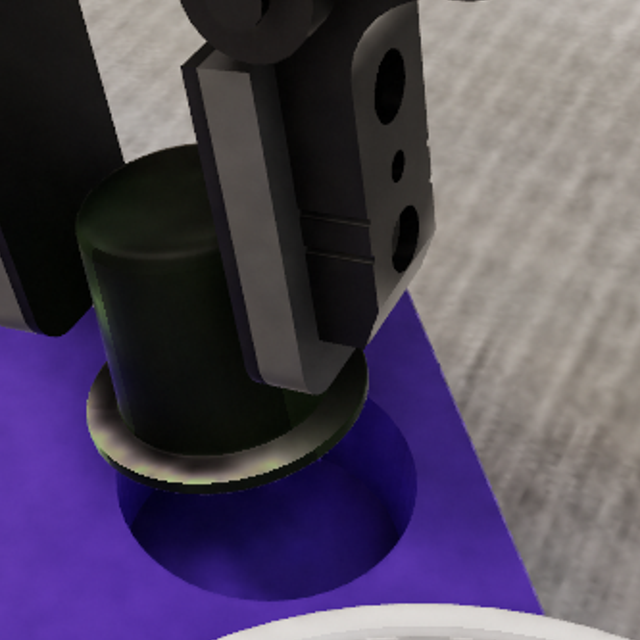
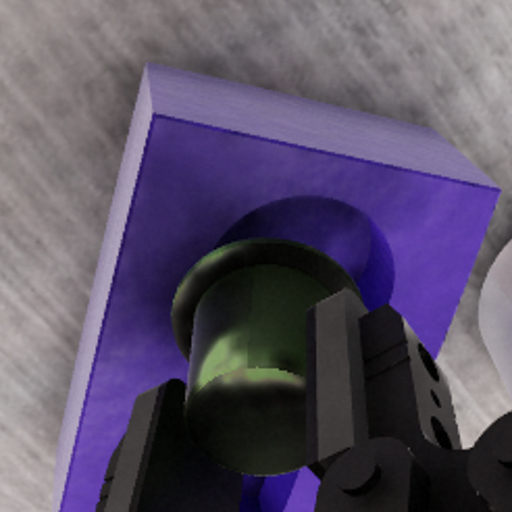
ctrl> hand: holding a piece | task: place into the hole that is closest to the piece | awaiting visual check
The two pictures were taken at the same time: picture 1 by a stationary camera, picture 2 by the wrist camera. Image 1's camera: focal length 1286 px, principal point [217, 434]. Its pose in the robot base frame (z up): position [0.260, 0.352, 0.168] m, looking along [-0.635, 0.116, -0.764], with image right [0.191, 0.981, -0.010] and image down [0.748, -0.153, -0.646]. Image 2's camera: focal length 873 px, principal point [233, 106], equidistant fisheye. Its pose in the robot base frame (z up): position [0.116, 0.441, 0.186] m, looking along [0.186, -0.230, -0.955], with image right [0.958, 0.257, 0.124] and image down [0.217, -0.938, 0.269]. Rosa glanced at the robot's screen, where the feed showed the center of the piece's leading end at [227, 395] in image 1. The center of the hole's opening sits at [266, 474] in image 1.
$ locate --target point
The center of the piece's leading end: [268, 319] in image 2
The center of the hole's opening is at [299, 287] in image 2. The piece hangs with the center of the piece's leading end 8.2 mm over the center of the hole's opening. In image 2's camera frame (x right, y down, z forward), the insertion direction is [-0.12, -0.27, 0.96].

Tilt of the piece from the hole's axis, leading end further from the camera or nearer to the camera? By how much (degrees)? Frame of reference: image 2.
2° nearer
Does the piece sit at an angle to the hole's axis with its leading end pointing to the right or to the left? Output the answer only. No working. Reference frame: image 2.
right
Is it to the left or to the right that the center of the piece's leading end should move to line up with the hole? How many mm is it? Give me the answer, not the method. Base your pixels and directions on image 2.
7.4 mm right
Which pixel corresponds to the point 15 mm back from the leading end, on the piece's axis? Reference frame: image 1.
[203, 295]
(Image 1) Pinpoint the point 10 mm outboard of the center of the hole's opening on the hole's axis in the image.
[267, 421]
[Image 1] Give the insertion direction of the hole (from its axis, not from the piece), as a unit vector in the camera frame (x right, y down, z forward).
[0.01, 0.65, 0.76]
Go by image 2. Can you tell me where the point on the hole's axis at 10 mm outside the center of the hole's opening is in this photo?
[310, 313]
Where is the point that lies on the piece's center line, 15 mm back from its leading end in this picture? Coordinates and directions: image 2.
[264, 372]
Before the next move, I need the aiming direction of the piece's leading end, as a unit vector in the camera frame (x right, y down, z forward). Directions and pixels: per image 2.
[0.07, -0.36, 0.93]
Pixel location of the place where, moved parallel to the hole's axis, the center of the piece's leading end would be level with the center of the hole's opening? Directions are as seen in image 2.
[261, 298]
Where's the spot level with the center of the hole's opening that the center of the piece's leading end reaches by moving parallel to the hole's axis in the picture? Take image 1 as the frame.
[227, 438]
